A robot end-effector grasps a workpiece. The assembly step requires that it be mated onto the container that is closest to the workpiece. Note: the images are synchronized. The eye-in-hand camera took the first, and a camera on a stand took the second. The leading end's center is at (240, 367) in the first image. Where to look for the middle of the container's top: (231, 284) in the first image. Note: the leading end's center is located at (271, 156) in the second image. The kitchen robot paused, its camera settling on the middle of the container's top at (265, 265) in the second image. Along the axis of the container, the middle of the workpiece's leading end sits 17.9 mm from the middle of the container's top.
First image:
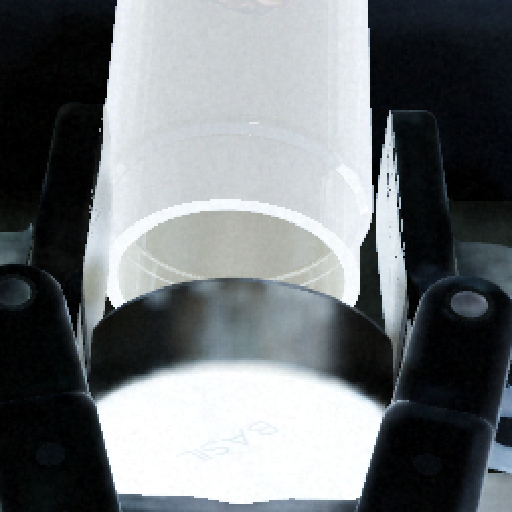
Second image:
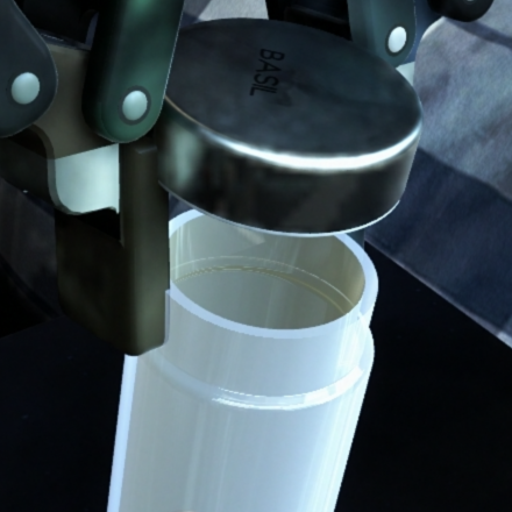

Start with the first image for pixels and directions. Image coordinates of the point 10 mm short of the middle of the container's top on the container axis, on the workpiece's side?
(228, 339)
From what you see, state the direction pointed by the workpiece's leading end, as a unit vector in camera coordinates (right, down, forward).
[0.02, -0.86, 0.52]
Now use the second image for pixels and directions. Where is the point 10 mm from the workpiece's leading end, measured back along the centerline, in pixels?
(283, 102)
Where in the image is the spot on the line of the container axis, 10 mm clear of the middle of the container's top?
(274, 214)
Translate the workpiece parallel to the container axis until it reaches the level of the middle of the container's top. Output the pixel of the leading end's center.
(256, 247)
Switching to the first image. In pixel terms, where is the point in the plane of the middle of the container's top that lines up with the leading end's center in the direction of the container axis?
(244, 265)
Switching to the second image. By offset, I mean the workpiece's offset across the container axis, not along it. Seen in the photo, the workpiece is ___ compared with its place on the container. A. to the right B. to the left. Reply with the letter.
B
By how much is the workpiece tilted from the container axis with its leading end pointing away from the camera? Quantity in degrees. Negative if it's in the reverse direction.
1
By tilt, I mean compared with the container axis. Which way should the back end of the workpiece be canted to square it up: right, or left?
It should be canted left.
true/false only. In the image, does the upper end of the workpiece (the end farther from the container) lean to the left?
false
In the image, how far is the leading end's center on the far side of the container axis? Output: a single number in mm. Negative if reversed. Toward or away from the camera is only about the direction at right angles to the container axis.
4.6
